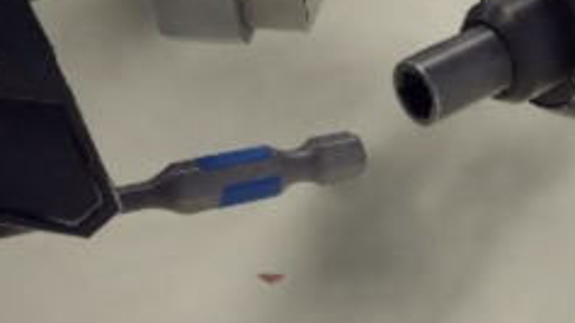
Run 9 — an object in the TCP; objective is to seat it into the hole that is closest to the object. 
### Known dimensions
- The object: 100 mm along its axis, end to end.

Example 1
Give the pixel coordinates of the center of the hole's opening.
(414, 95)

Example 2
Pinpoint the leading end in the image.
(360, 153)

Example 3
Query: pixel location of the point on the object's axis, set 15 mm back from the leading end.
(257, 173)

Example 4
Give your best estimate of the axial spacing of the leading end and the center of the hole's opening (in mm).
8

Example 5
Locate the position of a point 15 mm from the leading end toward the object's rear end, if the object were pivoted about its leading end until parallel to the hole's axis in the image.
(272, 198)

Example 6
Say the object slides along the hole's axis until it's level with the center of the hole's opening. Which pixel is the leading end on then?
(400, 133)

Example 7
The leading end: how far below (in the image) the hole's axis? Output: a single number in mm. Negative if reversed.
+4

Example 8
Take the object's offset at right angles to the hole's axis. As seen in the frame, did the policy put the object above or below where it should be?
Below

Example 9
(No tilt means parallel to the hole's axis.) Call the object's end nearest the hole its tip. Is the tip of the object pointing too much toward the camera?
Yes

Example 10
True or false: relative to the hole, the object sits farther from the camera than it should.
True
